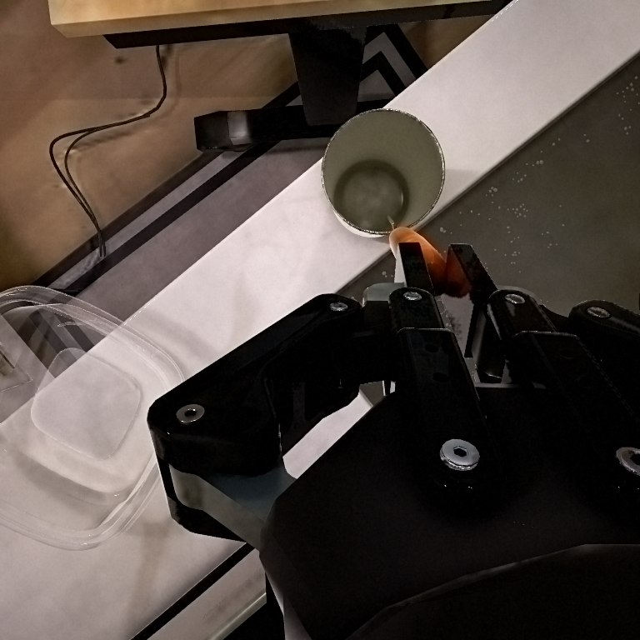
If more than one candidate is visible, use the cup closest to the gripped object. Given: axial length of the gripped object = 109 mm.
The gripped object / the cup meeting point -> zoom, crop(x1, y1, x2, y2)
crop(240, 0, 620, 380)
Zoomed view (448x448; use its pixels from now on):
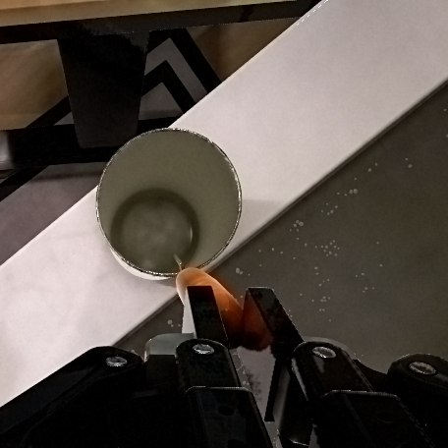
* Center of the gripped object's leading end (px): (181,269)
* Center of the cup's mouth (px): (168,202)
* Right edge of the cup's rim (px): (239,202)
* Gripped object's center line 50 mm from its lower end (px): (198,290)
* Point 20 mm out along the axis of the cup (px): (173,193)
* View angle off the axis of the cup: 12°
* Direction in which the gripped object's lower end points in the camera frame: [0.02, -0.33, 0.94]

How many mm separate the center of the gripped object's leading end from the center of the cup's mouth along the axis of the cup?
Can't tell exactly when looking along the axis: about 0 to 23 mm. A look from the side would help.
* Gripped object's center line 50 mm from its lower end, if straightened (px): (196,257)
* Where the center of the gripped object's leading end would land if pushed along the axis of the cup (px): (180,270)

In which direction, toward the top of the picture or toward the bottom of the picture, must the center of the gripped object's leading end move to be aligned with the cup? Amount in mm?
Up, 30 mm

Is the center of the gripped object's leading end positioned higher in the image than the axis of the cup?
No

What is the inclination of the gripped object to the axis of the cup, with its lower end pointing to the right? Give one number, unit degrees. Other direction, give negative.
-1

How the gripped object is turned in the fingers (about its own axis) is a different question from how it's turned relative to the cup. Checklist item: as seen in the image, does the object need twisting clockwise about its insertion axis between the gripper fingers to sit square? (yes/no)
Yes

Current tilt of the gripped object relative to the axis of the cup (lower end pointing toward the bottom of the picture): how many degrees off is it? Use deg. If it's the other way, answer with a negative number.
-14
